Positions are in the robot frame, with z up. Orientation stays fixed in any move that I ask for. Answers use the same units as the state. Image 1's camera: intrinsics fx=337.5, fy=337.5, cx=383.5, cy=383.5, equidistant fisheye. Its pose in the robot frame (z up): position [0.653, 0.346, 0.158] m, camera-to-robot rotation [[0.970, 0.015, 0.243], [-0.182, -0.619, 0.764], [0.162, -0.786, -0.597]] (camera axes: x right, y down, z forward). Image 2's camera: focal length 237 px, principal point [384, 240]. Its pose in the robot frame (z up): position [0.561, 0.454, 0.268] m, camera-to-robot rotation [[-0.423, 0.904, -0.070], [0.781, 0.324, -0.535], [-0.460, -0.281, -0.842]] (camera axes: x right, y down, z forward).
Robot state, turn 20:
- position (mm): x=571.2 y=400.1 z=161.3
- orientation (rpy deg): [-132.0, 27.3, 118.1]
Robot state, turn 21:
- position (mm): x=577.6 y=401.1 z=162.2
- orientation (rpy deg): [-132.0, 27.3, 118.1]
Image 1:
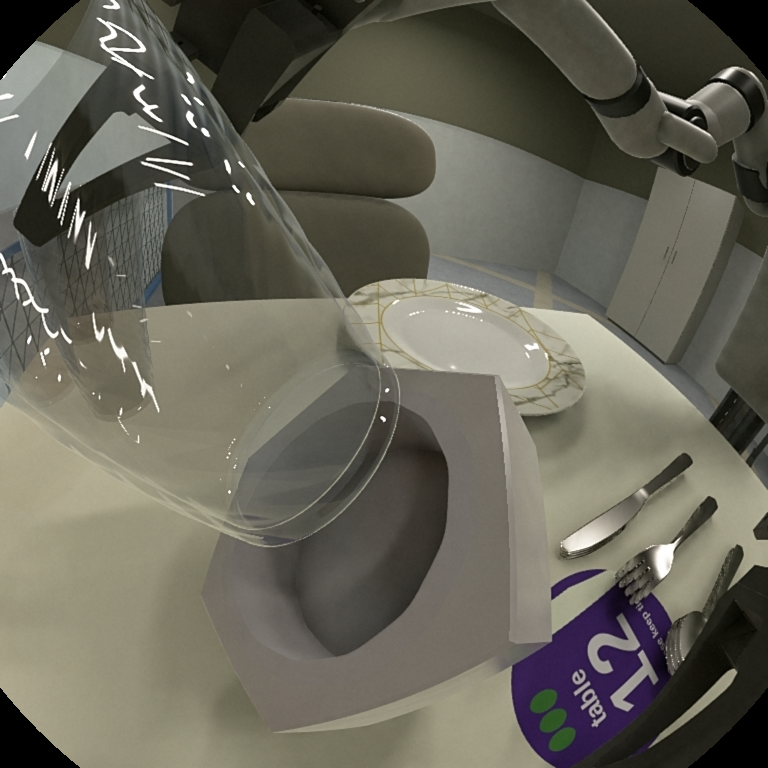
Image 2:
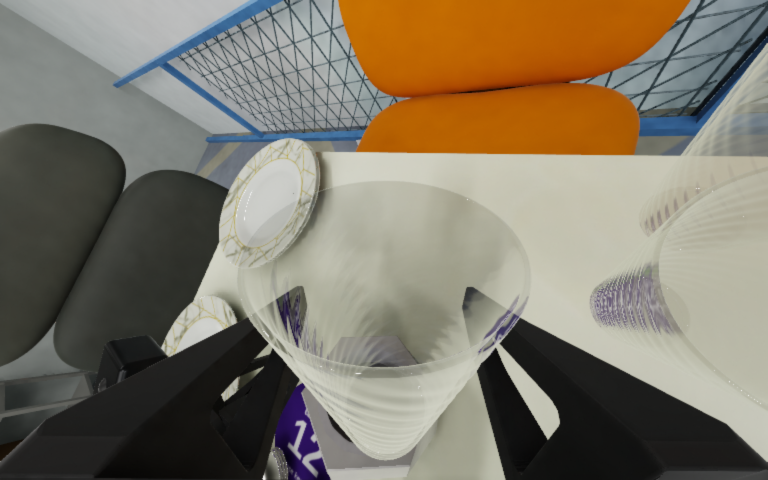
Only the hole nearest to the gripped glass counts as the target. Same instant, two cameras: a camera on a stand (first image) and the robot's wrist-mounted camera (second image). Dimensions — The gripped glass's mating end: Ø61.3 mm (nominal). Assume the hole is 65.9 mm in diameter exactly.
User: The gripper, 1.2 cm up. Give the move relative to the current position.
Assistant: x=0.0 y=0.0 z=12.0

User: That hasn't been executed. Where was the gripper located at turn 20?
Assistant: x=571.2 y=400.1 z=161.3
